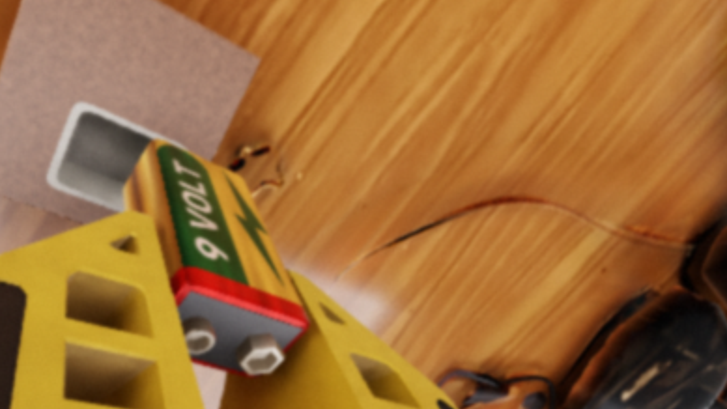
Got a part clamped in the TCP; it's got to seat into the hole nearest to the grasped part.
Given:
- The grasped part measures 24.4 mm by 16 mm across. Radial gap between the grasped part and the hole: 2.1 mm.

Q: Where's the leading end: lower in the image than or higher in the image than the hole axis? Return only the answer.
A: higher
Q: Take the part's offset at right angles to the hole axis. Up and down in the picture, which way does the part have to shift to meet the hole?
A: Down
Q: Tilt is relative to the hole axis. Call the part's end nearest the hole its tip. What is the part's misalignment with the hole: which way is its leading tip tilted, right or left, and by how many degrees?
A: Right, 7 degrees
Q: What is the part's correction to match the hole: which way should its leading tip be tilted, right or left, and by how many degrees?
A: Left, 7 degrees
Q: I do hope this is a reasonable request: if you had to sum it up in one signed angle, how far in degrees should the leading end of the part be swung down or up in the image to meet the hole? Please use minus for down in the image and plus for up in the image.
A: -13°
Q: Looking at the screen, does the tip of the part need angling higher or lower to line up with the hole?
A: Lower
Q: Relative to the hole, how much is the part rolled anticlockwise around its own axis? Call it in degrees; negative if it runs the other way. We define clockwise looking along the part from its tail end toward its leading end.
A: -1
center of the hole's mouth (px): (119, 166)
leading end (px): (183, 185)
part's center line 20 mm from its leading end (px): (199, 239)
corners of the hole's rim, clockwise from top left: (82, 107), (182, 151), (151, 217), (53, 182)
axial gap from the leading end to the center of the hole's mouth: 24.4 mm
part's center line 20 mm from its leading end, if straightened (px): (213, 217)
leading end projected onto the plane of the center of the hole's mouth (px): (158, 158)
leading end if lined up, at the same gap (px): (137, 196)
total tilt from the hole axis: 15°
